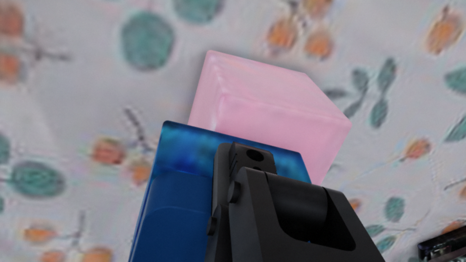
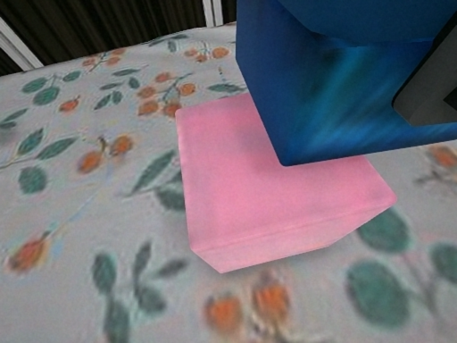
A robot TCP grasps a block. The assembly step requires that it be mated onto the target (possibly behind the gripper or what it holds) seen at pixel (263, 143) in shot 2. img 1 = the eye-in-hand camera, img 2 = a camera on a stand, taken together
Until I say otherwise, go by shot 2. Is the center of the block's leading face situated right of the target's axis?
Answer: yes
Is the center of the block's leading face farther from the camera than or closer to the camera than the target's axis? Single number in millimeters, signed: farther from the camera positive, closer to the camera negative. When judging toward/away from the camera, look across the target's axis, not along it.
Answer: 22
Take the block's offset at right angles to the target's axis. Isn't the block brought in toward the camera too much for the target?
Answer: No
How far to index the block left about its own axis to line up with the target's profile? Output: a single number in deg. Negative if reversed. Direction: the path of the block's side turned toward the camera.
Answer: -1.5
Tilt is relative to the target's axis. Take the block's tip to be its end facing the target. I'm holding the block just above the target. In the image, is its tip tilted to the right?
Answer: No
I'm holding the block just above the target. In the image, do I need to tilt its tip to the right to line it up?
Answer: Yes
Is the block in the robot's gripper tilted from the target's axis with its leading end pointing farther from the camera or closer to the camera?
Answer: closer
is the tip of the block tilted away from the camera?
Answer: no
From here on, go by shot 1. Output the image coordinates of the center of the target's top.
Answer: (269, 169)
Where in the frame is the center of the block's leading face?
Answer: (214, 189)
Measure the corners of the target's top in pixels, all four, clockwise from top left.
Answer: (224, 97), (355, 123), (301, 222), (188, 212)
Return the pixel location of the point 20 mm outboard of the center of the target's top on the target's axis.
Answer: (280, 195)
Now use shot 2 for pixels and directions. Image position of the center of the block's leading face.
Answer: (329, 92)
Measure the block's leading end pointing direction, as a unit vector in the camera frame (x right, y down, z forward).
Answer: [-0.01, 0.57, 0.82]
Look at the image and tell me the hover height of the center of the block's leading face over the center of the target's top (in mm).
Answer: 11 mm
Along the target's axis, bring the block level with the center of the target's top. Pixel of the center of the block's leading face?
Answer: (321, 114)
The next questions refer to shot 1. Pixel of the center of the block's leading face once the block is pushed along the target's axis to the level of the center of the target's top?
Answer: (211, 175)
